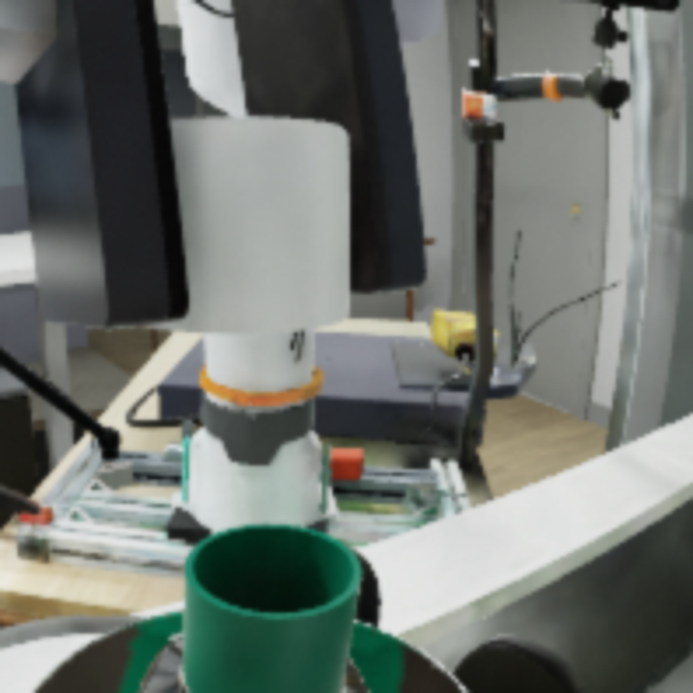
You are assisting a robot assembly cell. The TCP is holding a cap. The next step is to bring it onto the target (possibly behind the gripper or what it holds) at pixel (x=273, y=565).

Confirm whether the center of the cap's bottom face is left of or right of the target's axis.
left

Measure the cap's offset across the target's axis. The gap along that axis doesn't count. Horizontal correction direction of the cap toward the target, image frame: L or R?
R

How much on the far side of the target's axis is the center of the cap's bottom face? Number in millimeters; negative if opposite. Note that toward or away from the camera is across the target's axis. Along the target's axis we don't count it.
0

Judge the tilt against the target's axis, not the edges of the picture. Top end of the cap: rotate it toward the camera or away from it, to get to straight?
Toward
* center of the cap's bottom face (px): (232, 311)
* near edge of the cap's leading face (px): (227, 334)
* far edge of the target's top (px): (273, 522)
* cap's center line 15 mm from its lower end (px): (229, 159)
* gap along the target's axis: 29 mm
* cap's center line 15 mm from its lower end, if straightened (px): (227, 159)
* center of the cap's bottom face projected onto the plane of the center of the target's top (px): (229, 562)
